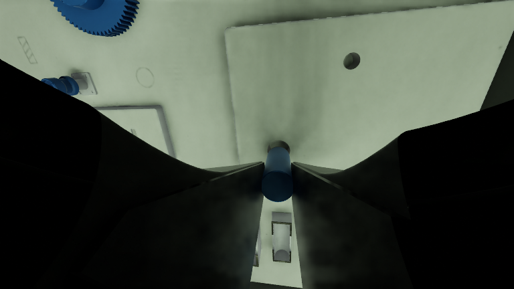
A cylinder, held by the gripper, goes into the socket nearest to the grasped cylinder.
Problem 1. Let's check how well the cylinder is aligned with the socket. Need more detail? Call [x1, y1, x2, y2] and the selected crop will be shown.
[230, 130, 350, 250]
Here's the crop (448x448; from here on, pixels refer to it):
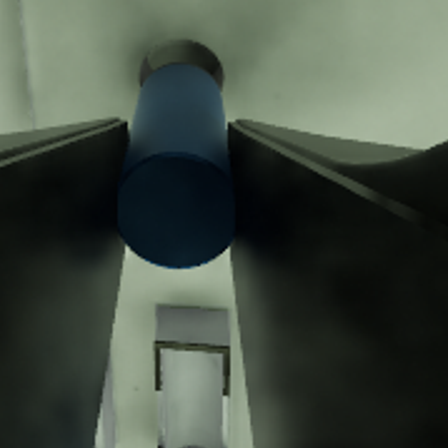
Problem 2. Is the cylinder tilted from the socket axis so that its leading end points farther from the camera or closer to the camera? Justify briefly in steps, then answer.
If it were straight, the cylinder would be seen about 28° from end-on
It's seen about 16° from end-on
Its tail end leans 28 - 16 = 12° closer to the camera, so its leading end points farther from the camera
Answer: farther
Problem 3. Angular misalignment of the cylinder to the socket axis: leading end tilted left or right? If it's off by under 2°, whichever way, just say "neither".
neither
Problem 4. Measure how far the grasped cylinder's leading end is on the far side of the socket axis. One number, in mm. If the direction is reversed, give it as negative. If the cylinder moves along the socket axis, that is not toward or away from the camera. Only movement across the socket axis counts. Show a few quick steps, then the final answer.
Leading end at (180, 101), socket at (181, 78)
Gap along the axis ≈ 6.2 mm
Pushed straight in, it lands at (181, 87)
Its miss has a component of 9.0 px farther from the camera
Scale that way ≈ 4.42 px/mm
Offset = 9.0 / 4.42 = 2.0 mm
Answer: 2.0
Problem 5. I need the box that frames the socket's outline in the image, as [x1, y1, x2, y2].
[139, 39, 223, 115]
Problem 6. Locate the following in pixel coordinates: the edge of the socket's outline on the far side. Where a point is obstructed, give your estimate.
(177, 114)
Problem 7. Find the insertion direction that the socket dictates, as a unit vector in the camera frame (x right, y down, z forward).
[0.15, -0.41, 0.90]
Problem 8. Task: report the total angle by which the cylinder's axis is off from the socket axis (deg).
12
